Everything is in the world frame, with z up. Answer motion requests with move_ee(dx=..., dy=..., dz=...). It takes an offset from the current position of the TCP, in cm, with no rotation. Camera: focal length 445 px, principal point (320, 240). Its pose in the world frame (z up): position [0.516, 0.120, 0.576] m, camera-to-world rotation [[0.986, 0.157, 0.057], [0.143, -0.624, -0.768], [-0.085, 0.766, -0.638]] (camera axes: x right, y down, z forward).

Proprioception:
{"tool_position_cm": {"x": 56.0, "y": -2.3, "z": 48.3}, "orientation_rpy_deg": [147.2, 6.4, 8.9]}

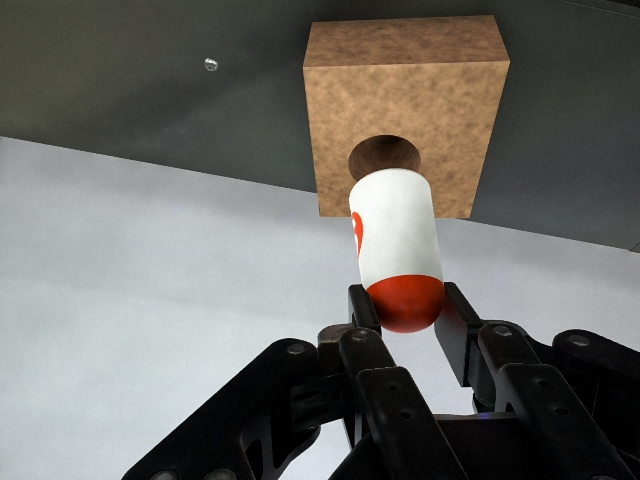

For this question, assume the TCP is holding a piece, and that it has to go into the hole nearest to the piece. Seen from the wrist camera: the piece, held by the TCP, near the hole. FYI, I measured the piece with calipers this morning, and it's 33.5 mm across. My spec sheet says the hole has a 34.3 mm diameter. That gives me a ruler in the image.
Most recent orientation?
[147.2, 6.4, 8.9]
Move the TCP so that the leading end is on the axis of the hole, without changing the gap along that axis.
move_ee(dx=0.1, dy=-1.0, dz=0.0)
